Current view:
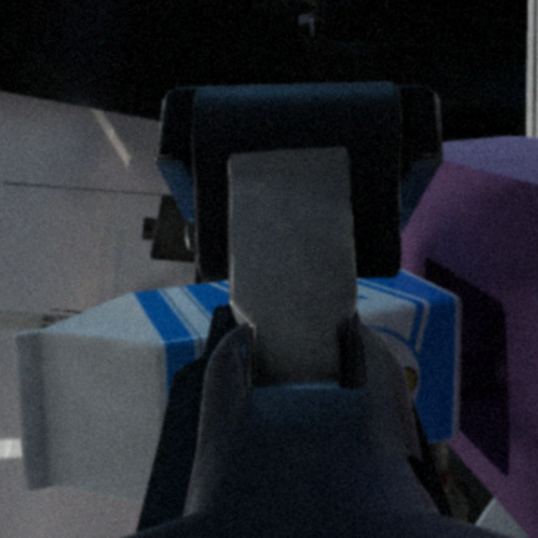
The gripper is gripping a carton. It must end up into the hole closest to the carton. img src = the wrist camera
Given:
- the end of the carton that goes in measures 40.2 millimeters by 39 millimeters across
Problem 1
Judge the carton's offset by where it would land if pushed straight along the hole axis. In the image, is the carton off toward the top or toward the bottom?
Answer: Top
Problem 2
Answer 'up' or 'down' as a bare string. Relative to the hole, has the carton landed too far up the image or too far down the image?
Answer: up
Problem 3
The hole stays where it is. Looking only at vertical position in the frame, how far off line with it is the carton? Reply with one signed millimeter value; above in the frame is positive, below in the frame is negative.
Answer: +5.9 mm
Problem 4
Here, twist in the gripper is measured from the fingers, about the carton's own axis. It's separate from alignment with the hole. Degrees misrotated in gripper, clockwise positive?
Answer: +5°
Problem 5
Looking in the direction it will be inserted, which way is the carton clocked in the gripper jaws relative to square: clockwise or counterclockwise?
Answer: Clockwise
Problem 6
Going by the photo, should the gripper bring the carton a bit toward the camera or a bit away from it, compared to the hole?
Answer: A bit toward the camera, 10.9 mm.
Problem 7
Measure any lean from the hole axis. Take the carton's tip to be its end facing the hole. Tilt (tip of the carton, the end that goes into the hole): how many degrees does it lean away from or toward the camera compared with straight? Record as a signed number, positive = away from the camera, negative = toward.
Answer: 10°
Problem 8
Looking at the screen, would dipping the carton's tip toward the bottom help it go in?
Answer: Yes
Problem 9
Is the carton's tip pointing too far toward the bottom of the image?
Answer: No
